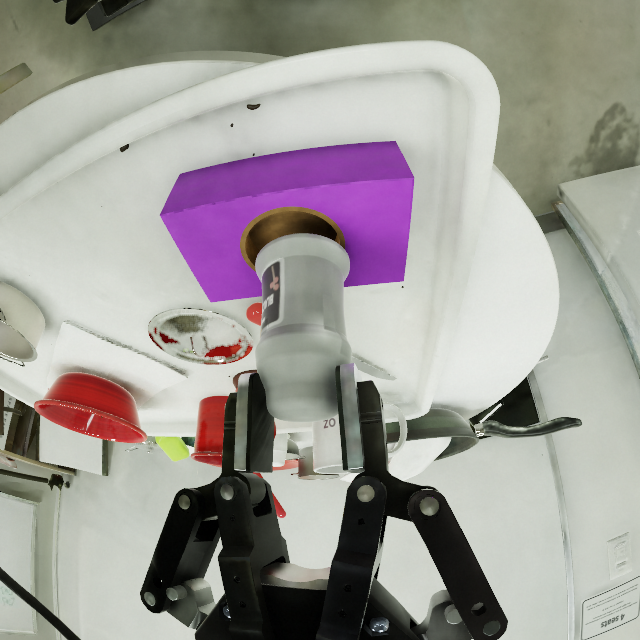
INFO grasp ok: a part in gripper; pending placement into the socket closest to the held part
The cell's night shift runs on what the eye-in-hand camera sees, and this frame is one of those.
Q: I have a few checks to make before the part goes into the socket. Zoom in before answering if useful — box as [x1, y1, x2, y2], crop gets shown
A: [120, 180, 430, 490]
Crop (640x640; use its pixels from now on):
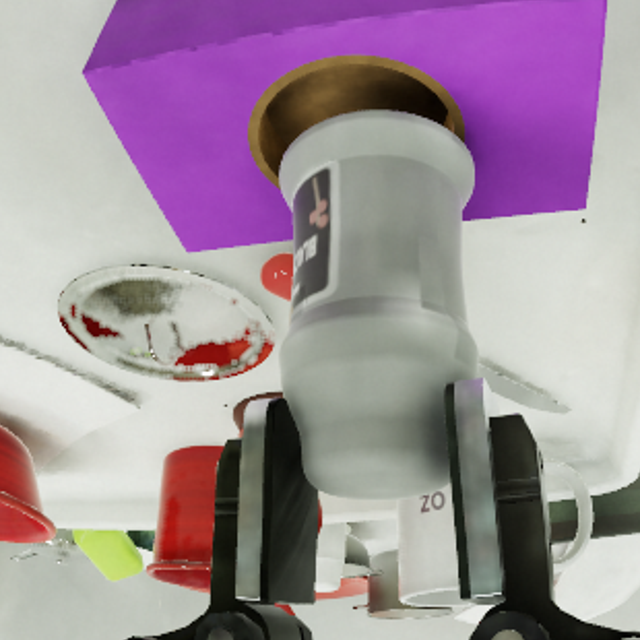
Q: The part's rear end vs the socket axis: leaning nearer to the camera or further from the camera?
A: further
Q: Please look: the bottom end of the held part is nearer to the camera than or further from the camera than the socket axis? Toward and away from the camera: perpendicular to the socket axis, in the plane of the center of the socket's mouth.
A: further
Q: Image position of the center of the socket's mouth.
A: [356, 141]
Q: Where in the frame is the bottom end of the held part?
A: [377, 174]
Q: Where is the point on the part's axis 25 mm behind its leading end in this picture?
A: [377, 268]
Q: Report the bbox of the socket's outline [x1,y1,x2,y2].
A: [258, 64, 454, 205]
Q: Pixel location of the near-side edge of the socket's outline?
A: [355, 64]
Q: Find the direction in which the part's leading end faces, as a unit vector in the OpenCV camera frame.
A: [-0.03, -0.88, 0.48]
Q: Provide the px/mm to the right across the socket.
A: 4.4
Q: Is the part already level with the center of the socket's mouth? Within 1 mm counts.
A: no
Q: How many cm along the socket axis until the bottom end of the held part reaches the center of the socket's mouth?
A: 0.66 cm
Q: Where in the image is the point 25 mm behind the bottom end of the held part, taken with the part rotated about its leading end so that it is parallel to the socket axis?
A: [378, 262]
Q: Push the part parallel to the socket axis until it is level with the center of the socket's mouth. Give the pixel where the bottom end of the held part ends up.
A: [376, 154]
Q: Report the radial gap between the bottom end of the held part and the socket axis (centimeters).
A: 0.62 cm
